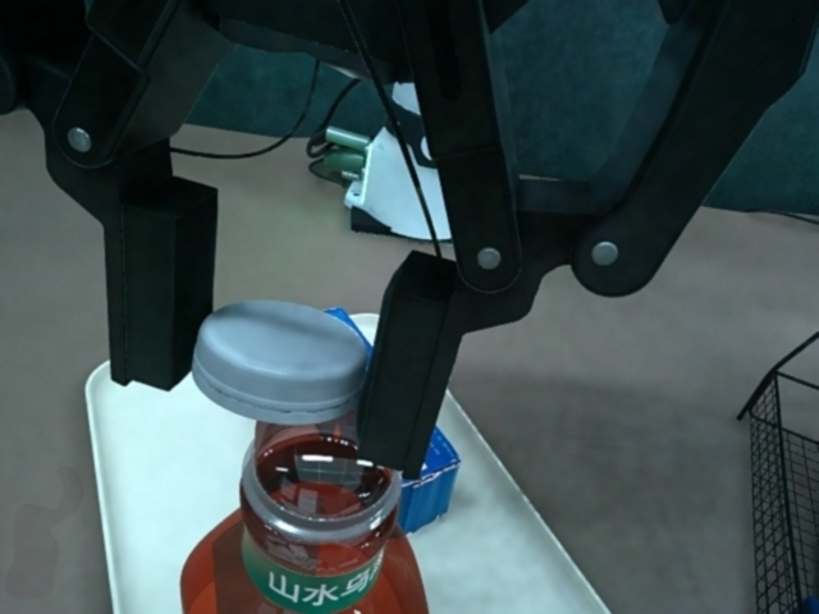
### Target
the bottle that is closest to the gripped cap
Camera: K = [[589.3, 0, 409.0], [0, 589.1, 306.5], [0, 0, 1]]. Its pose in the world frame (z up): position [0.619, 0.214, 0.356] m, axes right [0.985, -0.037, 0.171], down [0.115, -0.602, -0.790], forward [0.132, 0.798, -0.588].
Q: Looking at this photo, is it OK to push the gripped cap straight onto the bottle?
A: No. Tilt the gripped cap's back end 6° left and 15° towards the camera, pivoting on its bottom. Shift the gripped cap 13.0 mm right and 7.7 mm towards the camera. Then push it straight on.

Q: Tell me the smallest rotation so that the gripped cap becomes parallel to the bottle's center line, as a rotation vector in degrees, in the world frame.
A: [15, -5, 0]

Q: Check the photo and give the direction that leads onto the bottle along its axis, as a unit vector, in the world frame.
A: [0.00, 0.00, -1.00]

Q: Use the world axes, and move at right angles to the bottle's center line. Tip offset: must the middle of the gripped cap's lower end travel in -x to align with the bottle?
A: no

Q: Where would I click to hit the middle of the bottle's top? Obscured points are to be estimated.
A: (329, 430)

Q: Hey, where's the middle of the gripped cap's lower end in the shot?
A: (279, 376)

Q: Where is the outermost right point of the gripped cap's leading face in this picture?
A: (361, 389)

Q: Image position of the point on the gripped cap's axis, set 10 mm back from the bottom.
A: (286, 339)

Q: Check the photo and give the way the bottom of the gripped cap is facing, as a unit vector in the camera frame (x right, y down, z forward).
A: [-0.25, 0.90, 0.35]

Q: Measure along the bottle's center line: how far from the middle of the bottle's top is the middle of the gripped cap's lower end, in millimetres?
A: 9.6 mm

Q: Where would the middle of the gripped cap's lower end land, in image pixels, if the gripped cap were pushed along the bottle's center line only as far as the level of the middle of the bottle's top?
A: (278, 403)
